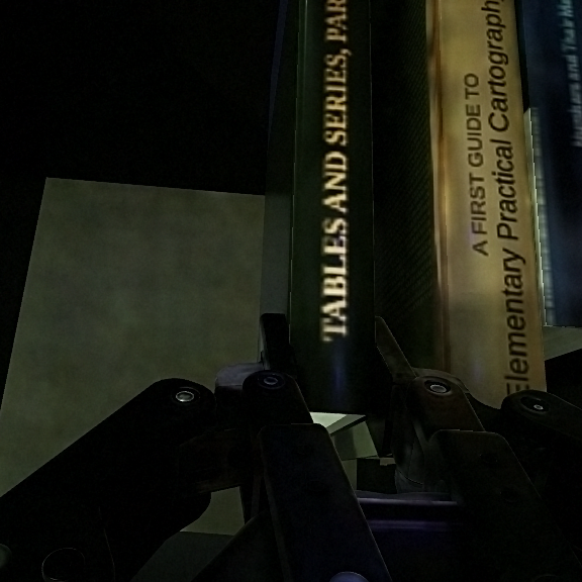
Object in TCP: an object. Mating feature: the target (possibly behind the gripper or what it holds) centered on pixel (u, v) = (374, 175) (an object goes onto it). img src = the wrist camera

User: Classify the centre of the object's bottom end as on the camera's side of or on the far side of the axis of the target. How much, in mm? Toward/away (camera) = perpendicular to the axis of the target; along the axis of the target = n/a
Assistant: Camera's side, 7 mm
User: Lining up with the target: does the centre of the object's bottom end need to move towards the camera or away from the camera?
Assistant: Away
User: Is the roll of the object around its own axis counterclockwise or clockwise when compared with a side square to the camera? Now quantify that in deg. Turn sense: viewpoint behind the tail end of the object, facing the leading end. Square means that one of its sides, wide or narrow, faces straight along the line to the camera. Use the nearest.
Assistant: Counterclockwise, 30.6 deg
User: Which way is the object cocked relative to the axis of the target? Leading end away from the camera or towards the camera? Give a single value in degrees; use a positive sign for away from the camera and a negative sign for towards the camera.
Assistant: 0.3
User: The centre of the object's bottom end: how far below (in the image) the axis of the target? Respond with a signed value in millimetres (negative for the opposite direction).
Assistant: 0
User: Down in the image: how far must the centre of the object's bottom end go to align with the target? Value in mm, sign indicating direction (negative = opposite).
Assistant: 0
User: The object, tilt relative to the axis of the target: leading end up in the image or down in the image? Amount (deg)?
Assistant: Up, 1.2 deg
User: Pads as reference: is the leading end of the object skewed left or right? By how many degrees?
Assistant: Right, 87.6 deg
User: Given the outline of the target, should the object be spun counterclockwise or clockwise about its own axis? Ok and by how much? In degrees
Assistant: Clockwise, 1.0 deg
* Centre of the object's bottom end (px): x=324, y=170
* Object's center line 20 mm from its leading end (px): x=278, y=167
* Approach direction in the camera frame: [1.00, 0.08, 0.01]
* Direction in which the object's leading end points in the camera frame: [1.00, 0.06, 0.01]
